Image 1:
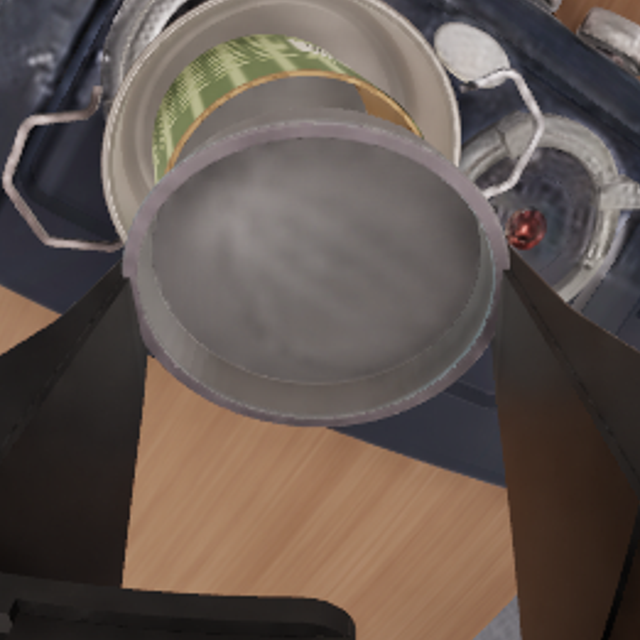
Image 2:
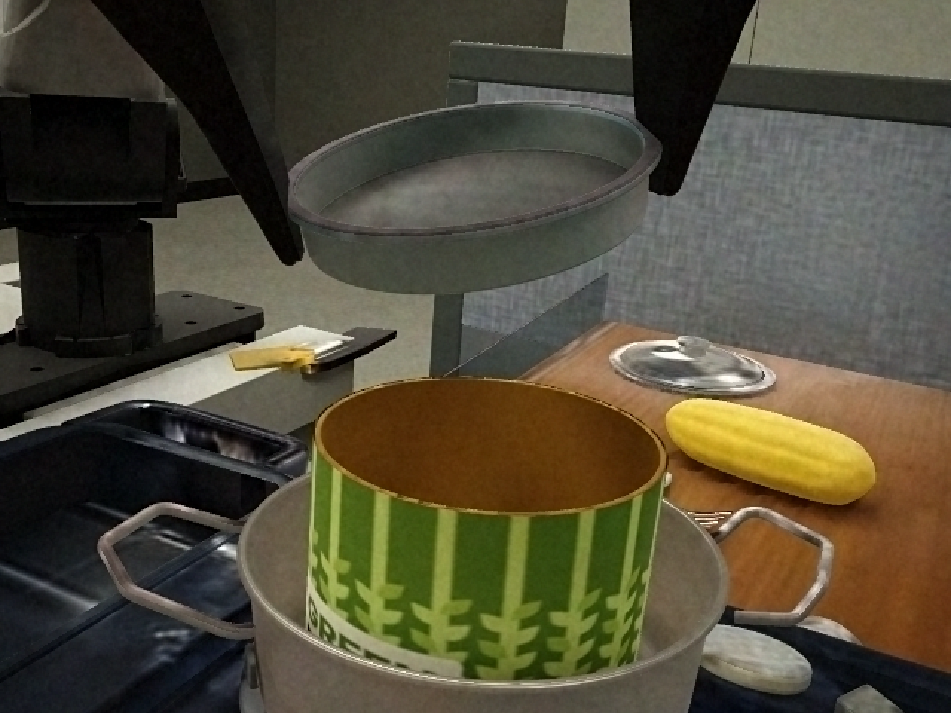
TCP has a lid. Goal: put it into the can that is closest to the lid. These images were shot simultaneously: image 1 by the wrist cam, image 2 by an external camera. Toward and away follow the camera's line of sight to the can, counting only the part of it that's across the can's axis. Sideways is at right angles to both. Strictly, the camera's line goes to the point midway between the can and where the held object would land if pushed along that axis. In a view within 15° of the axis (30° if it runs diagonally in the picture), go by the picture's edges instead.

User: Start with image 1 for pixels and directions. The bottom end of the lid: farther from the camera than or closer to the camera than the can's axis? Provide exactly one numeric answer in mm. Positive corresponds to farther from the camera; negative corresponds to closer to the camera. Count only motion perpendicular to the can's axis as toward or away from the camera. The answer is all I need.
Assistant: -7.3

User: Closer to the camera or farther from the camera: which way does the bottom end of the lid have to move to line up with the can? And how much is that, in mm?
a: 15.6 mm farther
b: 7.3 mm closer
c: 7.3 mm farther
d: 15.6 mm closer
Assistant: c

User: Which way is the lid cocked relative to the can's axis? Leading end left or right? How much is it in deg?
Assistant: right, 16 degrees

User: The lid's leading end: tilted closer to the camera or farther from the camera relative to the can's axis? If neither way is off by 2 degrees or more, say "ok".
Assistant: closer

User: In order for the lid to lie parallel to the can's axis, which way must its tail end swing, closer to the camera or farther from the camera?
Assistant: closer

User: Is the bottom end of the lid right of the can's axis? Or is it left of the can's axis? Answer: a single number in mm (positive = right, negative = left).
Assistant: -2.1
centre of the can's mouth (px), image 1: [302, 209]
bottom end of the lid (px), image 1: [315, 259]
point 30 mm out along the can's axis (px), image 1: [333, 266]
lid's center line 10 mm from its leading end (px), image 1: [315, 294]
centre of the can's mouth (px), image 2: [490, 434]
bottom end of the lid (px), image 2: [475, 217]
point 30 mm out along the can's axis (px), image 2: [504, 271]
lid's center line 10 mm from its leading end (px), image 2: [467, 162]
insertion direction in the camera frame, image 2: [-0.07, 0.95, 0.31]
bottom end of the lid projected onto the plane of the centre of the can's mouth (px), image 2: [460, 421]
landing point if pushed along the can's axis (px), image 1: [279, 186]

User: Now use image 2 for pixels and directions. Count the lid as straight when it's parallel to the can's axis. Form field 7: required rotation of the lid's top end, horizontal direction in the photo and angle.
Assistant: Right, 11°

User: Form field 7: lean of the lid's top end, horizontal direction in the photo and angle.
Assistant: Left, 11°
